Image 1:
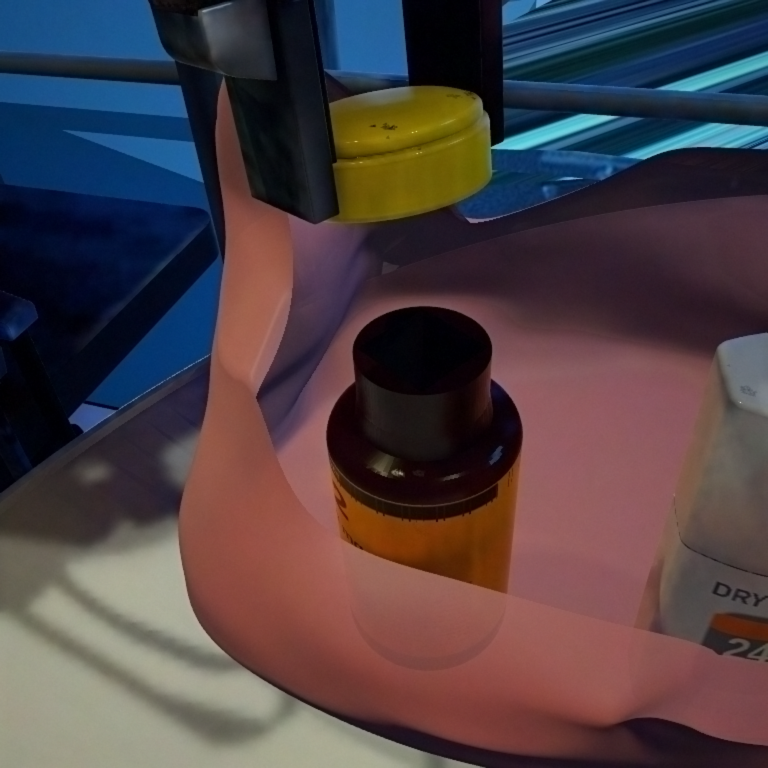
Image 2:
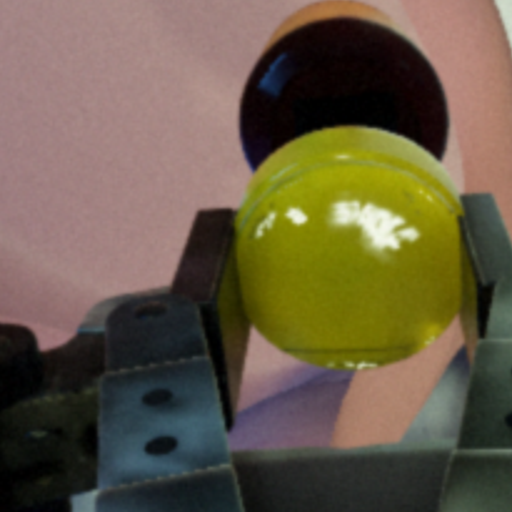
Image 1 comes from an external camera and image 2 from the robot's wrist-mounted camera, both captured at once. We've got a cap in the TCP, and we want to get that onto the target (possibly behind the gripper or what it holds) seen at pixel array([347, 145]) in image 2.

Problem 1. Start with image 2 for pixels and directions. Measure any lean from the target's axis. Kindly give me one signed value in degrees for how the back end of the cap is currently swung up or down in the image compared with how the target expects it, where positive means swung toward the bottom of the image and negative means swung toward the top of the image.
+13.2°
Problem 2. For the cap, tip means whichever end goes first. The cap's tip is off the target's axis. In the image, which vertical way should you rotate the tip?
Down
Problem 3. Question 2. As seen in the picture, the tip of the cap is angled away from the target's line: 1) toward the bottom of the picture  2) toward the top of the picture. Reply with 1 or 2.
2
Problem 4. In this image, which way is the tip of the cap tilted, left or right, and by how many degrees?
Right, 2.0 degrees
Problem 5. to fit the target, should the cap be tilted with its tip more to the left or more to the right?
left
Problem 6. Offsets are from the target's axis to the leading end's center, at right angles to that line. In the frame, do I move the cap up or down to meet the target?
up
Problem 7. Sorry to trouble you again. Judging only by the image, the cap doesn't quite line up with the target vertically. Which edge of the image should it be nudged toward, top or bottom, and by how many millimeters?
Top, 8 mm
